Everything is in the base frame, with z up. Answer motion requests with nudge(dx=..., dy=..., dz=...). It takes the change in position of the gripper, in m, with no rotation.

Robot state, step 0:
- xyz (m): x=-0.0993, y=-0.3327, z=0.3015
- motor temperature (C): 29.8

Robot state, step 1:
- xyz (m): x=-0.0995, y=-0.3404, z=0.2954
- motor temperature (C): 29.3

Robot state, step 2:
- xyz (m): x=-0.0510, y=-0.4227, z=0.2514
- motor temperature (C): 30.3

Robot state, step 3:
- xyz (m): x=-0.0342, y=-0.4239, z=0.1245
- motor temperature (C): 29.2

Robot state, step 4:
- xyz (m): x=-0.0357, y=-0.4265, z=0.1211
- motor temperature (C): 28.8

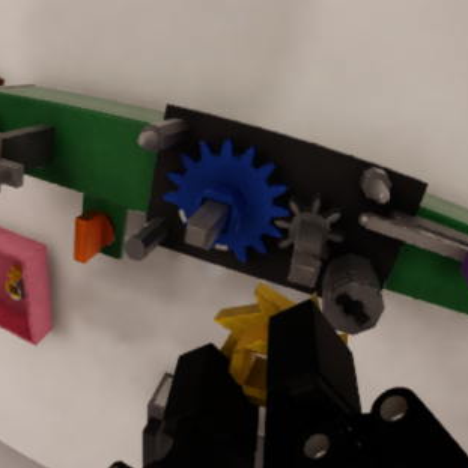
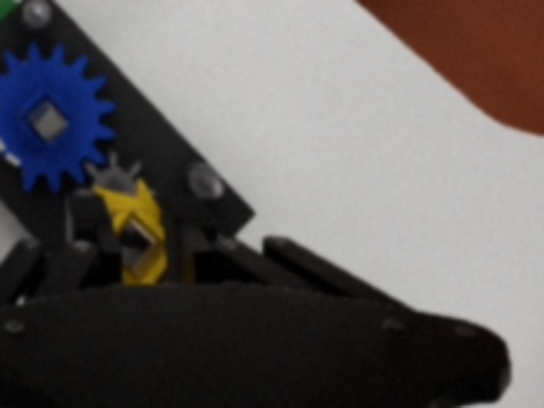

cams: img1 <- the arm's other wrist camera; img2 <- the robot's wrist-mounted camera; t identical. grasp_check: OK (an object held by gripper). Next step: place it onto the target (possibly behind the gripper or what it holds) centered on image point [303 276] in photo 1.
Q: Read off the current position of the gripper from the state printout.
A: x=-0.0357, y=-0.4265, z=0.1211

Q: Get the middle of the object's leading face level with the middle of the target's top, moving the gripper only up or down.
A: nudge(dx=0.0000, dy=0.0000, dz=-0.0250)

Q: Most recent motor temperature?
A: 28.8 C
